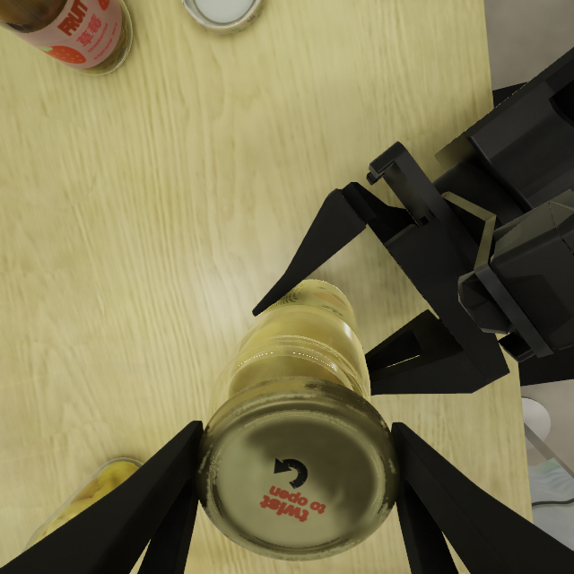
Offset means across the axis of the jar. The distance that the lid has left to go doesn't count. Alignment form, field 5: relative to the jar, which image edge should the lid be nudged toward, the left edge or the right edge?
Left edge

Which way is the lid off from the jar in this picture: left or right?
right

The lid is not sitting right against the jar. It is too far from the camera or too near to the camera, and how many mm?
Too far from the camera, by 5.6 mm.

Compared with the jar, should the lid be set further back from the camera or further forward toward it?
Further forward

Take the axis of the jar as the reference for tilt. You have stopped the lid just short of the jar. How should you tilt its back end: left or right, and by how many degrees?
Left, 7°

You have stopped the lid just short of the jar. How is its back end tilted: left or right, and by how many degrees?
Right, 7°

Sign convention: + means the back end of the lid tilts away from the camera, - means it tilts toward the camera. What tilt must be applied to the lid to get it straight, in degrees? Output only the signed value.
-5

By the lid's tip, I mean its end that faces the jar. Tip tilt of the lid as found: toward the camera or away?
As found, the tip is tilted 5° toward the camera.

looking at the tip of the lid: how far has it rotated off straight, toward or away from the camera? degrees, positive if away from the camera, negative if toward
-5°
